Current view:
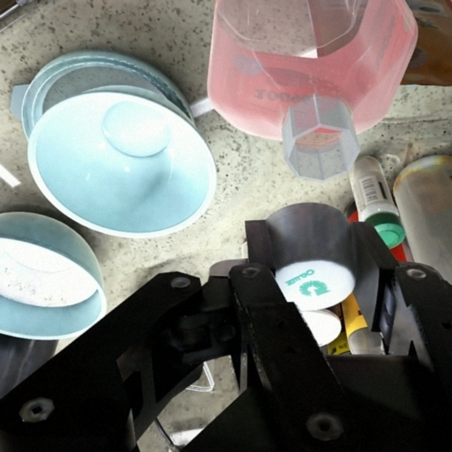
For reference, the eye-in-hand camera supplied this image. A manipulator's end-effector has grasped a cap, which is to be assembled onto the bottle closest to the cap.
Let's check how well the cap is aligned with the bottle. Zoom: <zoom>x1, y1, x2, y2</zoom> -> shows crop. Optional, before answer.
<zoom>182, 50, 452, 320</zoom>
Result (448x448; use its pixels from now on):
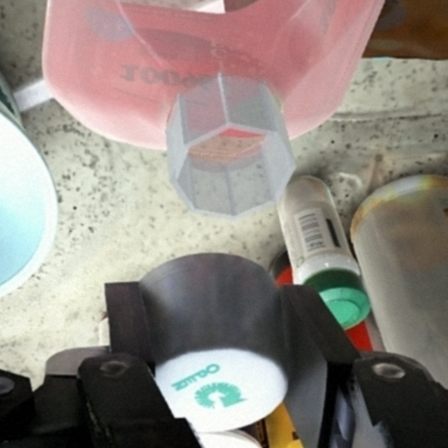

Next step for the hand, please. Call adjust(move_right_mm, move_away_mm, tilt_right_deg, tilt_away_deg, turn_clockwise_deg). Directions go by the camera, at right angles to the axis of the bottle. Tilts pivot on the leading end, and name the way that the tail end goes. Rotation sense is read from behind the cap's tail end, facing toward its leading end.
adjust(10.1, -16.4, -1, -1, 0)

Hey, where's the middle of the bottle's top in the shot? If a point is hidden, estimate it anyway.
(231,174)

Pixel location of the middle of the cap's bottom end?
(202,305)

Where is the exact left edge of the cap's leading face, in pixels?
(128,315)

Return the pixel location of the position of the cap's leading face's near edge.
(193,252)

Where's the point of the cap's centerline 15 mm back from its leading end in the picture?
(209,359)

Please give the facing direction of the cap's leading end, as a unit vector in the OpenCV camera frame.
[0.01, -0.73, 0.68]

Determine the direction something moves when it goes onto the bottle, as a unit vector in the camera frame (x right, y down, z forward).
[0.03, -0.72, 0.69]

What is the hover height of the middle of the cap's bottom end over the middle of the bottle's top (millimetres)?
22.5 mm

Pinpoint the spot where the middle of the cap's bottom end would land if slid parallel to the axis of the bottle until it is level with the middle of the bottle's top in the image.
(194,235)

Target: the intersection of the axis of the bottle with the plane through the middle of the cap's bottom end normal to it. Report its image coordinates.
(244,243)

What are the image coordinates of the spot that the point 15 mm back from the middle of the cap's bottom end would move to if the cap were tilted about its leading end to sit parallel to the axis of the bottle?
(208,358)
